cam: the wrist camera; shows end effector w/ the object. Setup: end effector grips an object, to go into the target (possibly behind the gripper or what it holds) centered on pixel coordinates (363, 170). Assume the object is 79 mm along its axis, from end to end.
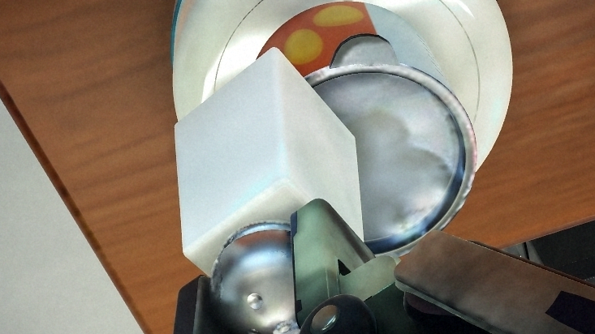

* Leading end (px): (266, 131)
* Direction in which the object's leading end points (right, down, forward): [-0.08, -0.56, 0.82]
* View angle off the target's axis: 29.2°
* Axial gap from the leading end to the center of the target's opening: 0.001 m
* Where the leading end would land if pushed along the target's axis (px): (265, 129)
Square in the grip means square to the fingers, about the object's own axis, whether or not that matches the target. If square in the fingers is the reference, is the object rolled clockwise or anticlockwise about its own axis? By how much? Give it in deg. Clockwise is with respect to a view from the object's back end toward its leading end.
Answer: Anticlockwise, 1.9°
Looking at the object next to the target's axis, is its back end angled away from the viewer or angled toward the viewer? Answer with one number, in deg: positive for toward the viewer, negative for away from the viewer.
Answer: -1.5
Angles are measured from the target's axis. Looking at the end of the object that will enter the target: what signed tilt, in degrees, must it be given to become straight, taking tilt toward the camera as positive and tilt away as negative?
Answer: -1.5°
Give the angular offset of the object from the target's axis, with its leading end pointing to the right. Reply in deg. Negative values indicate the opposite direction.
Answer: 0.5
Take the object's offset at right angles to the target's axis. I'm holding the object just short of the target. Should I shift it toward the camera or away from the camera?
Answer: I should shift it away from the camera.
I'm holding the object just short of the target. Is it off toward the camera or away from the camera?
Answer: It's off toward the camera.
